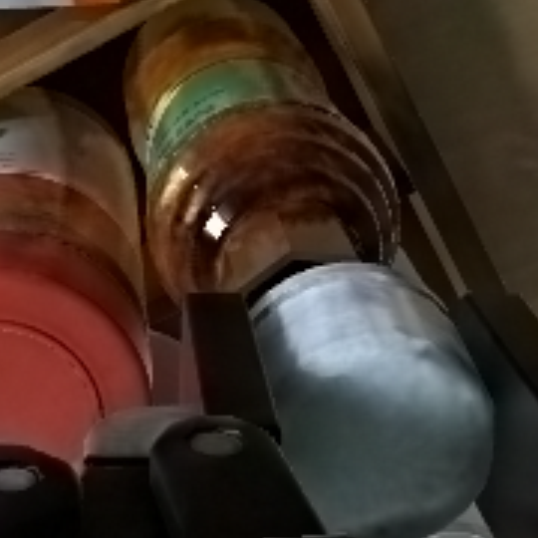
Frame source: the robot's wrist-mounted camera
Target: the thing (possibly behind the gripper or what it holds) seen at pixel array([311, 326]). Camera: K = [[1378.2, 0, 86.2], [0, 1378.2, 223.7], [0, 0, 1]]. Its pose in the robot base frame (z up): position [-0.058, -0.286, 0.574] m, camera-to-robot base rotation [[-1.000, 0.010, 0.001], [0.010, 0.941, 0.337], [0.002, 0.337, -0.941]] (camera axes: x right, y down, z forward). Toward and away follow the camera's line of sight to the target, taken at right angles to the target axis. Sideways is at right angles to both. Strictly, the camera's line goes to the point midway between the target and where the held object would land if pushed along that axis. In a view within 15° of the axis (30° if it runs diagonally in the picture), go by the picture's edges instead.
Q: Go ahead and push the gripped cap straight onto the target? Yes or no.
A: No. Shift the gripped cap 0.2 cm to the left and 0.5 cm away from the viewer. Then push it straight on.
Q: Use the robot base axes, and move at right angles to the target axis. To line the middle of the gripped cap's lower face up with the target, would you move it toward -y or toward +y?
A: +y
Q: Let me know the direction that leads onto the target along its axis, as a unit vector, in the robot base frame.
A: [0.00, 0.00, -1.00]
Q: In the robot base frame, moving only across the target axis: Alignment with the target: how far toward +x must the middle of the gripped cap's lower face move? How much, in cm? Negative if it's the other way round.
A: 0.0
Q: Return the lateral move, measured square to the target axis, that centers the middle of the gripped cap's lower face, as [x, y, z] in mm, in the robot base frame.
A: [-0.1, 4.9, 0.0]
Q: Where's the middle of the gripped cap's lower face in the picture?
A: (343, 372)
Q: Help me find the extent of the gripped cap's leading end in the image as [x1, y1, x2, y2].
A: [225, 261, 462, 476]
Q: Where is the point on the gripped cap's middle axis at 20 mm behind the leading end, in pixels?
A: (375, 449)
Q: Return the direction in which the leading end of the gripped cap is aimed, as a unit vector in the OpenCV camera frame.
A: [0.00, -0.33, 0.95]
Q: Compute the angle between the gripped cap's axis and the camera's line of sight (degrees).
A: 27 degrees
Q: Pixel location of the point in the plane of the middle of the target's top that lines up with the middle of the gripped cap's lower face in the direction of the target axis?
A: (312, 294)
